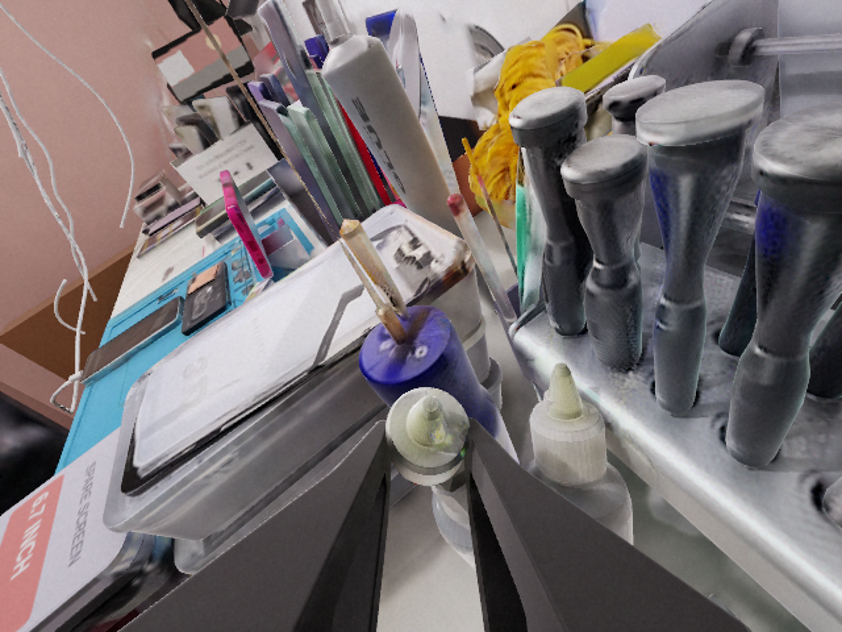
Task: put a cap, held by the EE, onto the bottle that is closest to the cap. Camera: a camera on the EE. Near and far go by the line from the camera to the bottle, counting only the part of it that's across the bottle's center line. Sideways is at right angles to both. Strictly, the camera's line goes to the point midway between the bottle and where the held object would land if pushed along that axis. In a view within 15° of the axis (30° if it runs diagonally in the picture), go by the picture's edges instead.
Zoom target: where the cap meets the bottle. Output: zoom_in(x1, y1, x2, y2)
zoom_in(290, 350, 500, 560)
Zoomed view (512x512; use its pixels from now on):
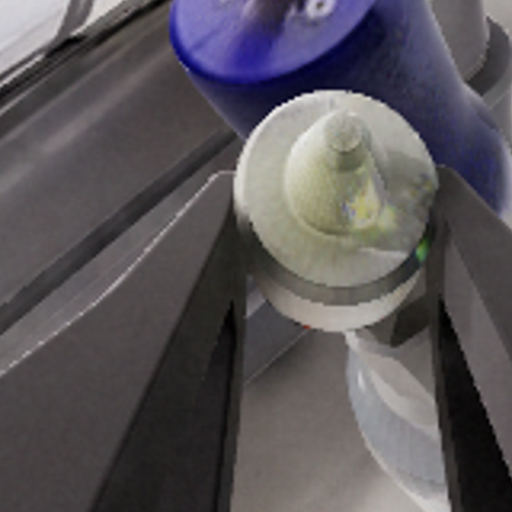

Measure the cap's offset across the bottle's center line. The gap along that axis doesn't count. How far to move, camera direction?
1.6 mm toward the camera.

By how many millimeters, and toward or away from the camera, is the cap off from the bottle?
1.6 mm away from the camera.

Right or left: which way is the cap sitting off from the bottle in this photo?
left

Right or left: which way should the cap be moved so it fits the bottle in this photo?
right

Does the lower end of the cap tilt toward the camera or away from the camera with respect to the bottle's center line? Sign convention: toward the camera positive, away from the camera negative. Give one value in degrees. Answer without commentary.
-25

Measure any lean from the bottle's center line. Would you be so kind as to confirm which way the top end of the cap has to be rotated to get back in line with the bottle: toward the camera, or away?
Away

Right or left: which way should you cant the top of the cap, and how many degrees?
Left, 10 degrees

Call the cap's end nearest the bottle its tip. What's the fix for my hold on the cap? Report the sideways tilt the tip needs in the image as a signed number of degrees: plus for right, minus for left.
10°
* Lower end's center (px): (331, 236)
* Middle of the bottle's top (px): (392, 289)
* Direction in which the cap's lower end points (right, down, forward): [0.00, 0.54, 0.84]
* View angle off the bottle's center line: 31°
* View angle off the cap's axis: 14°
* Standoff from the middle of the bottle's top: 16.0 mm
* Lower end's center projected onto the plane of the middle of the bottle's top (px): (377, 289)
